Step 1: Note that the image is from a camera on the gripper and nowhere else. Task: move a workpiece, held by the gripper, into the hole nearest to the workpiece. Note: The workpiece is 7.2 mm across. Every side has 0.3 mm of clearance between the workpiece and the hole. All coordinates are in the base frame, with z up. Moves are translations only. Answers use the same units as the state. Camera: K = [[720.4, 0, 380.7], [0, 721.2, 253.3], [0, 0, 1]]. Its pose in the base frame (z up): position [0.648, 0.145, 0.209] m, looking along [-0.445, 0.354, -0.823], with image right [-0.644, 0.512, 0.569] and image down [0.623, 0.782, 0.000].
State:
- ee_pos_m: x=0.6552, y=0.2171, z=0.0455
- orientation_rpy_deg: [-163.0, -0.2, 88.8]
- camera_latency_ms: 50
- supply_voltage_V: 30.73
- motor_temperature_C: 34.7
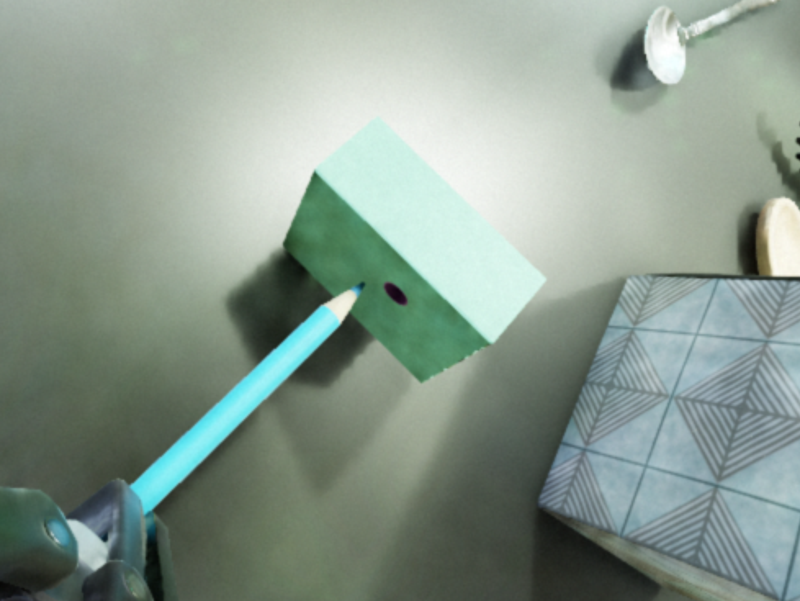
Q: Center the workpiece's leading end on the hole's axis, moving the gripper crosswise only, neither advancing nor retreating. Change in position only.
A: x=0.0000, y=0.0067, z=0.0052
